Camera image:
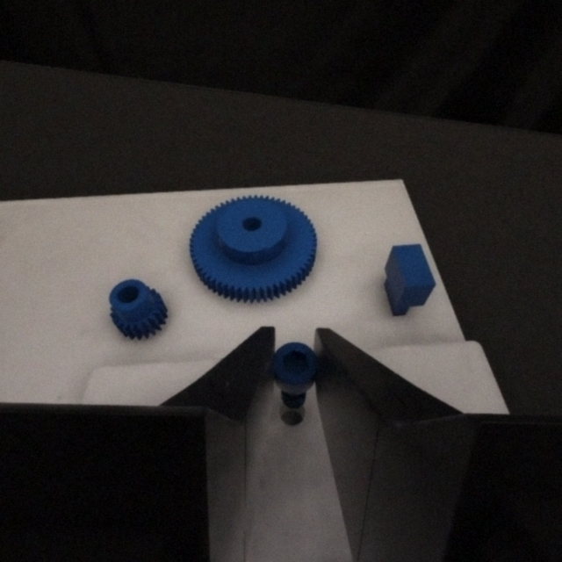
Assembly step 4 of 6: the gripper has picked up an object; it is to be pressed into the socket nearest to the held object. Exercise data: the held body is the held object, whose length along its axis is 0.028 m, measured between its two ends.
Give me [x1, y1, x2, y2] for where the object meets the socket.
[250, 350, 350, 450]
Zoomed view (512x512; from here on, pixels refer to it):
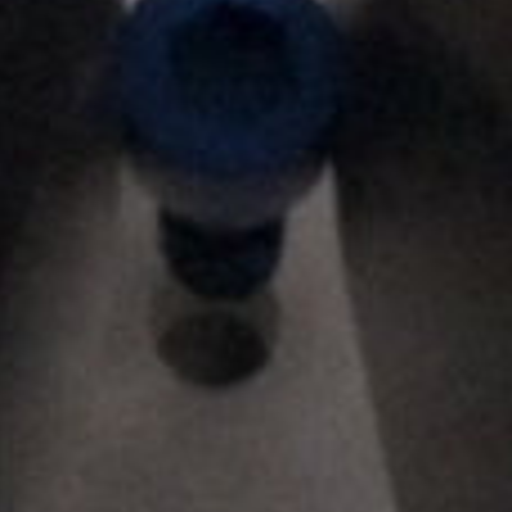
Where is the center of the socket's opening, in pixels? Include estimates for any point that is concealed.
(213, 318)
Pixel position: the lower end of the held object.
(221, 239)
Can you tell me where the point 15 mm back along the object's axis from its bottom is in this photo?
(225, 153)
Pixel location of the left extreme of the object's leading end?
(159, 235)
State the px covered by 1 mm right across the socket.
14.7
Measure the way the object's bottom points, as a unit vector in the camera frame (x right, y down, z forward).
[0.01, 0.59, 0.81]
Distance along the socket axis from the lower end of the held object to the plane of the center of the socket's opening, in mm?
8.2 mm
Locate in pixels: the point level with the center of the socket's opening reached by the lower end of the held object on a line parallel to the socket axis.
(219, 277)
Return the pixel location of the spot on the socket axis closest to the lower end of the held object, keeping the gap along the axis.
(215, 281)
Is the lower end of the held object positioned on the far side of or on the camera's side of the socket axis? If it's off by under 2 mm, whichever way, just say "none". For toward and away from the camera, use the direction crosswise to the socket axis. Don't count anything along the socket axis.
Far side
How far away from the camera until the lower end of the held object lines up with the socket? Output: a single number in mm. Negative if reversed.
-2.8
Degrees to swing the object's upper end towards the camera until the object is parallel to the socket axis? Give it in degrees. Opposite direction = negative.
1
